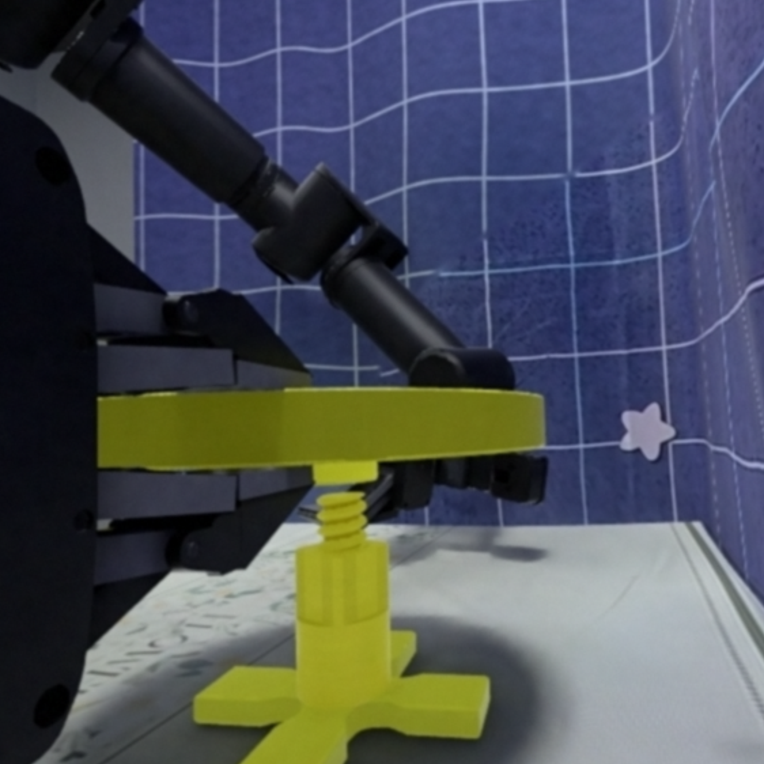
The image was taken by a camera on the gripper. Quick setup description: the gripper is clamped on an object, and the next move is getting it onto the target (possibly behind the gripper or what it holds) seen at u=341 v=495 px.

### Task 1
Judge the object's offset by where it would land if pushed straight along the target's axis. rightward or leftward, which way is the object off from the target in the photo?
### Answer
leftward
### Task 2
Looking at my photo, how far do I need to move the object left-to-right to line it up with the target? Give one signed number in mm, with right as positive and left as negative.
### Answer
+5 mm
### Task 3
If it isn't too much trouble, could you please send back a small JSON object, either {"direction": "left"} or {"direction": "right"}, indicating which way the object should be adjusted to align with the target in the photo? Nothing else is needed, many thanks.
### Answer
{"direction": "right"}
